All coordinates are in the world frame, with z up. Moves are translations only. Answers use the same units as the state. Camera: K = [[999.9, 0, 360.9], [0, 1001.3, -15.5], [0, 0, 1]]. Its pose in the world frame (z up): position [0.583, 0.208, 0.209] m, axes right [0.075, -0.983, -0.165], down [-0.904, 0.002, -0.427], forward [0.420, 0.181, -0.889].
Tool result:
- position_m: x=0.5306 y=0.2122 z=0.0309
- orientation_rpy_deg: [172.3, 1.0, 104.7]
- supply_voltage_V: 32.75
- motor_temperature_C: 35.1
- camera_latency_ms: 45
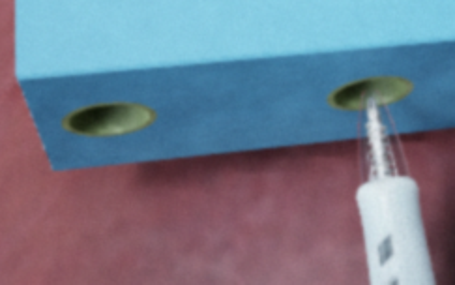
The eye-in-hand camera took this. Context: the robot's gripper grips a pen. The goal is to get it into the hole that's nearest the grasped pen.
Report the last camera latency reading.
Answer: 45 ms
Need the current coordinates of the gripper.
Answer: x=0.5306 y=0.2122 z=0.0309
